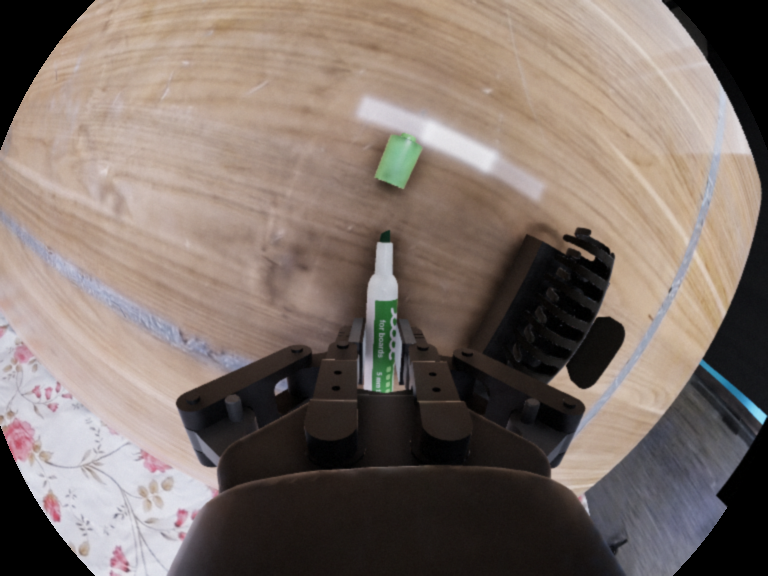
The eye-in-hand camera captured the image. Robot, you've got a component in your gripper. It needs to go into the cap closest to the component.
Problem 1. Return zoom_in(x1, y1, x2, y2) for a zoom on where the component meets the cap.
zoom_in(300, 120, 470, 290)
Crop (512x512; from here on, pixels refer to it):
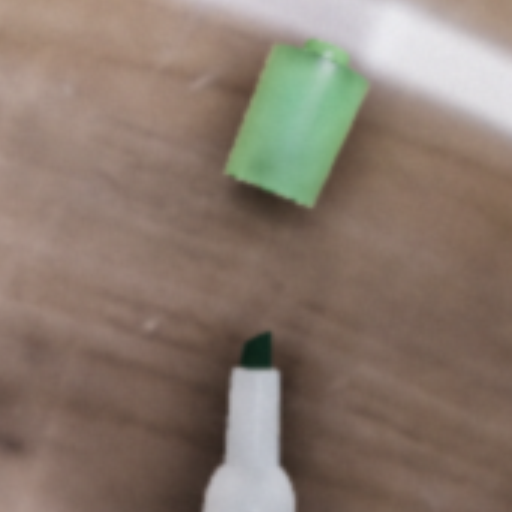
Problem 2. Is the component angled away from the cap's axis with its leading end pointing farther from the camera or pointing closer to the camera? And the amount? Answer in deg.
farther, 8°
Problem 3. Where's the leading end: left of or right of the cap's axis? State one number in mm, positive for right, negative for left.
8.1
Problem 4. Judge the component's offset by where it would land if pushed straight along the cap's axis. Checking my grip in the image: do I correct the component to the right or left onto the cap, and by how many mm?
Left, 8.1 mm
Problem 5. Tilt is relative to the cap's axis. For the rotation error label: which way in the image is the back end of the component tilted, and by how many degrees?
Right, 20°
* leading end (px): [262, 330]
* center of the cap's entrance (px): [268, 190]
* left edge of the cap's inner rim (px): [240, 179]
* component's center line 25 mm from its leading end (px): [255, 476]
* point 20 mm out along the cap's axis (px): [222, 300]
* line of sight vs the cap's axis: 89°
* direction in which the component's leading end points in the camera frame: [0.04, -0.97, -0.23]
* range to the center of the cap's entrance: 14.2 cm
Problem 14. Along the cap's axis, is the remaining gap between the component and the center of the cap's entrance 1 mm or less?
no
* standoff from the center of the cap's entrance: 22.3 mm
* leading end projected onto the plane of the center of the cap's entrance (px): [313, 208]
